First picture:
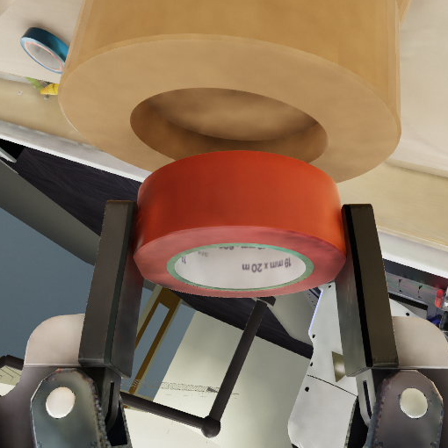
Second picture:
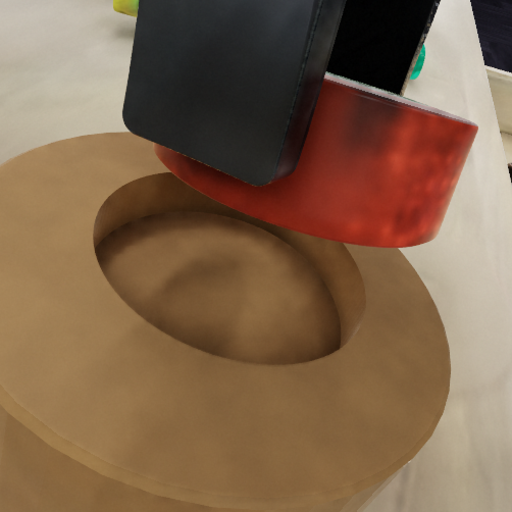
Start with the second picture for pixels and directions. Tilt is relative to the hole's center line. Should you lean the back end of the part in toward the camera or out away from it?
toward
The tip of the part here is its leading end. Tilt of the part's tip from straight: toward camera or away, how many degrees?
Toward, 9°
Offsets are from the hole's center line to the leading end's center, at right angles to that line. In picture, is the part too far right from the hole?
Yes
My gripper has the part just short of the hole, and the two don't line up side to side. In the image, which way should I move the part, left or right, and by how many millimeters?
Left, 4 mm
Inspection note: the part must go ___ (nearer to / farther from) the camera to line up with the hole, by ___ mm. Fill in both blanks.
Nearer to, 3 mm
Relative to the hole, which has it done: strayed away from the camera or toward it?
away
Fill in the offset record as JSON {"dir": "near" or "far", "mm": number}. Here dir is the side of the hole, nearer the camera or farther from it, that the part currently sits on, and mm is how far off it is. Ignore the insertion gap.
{"dir": "far", "mm": 3}
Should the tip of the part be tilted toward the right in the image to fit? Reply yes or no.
no
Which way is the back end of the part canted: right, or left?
It's canted left.
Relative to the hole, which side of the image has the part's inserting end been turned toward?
Right
